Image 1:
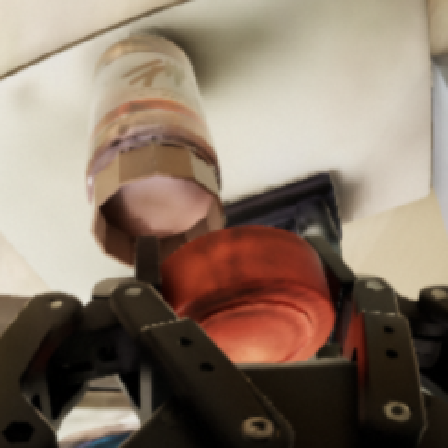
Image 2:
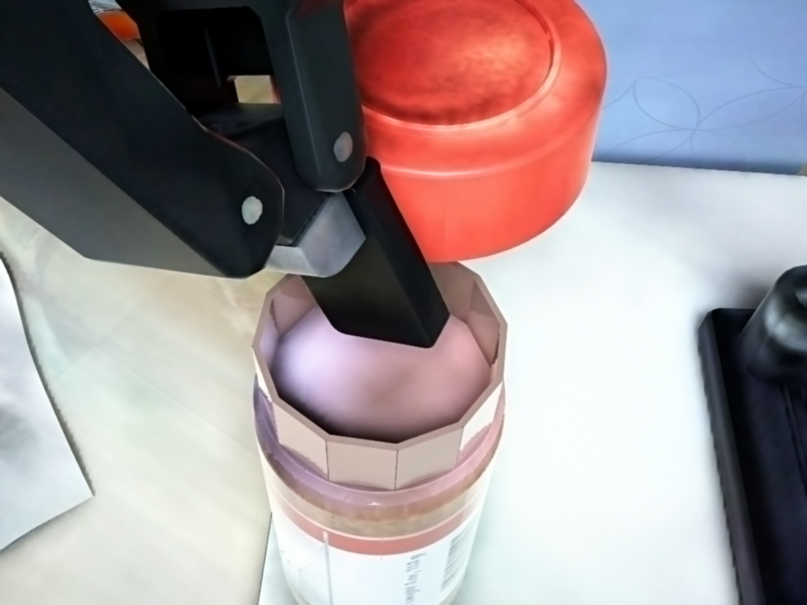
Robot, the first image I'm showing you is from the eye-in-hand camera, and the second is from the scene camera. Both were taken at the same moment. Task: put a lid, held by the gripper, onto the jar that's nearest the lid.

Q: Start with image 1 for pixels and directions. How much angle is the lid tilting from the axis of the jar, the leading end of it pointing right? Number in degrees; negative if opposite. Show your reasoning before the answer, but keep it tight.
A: Leading end at (238, 288)
20 mm back along its center line: (247, 341)
If it were straight, that would be at (249, 341)
The difference has a component of 1.9 px left
At about 3.39 px/mm, that's 1.9 / 3.39 = 0.6 mm
Its tail end leans asin(0.6 / 20) = 2° that way, so its leading end points right
=> 2
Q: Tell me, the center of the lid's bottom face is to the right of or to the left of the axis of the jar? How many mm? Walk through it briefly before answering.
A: Leading end at (238, 288), jar at (158, 226)
Gap along the axis ≈ 30.8 mm
Pushed straight on, it lands at (222, 221)
Its miss has a component of 63.7 px right
Scale that way ≈ 2.8 px/mm
Offset = 63.7 / 2.8 = 22.8 mm
=> Right, 22.8 mm
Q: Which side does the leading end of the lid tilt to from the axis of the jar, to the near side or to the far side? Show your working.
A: If it were straight, the lid would be seen about 53° from end-on
It's seen about 52° from end-on
Its tail end leans 53 - 52 = 1° to the near side, so its leading end points to the far side
=> Far side
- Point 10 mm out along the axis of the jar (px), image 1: (160, 247)
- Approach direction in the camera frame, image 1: [-0.09, -0.72, 0.69]
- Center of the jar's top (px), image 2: (381, 335)
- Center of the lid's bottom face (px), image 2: (434, 138)
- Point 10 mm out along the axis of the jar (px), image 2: (382, 304)
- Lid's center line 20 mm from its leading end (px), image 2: (437, 48)
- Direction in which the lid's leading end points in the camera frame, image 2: [0.00, 0.57, 0.82]
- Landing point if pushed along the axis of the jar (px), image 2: (424, 249)
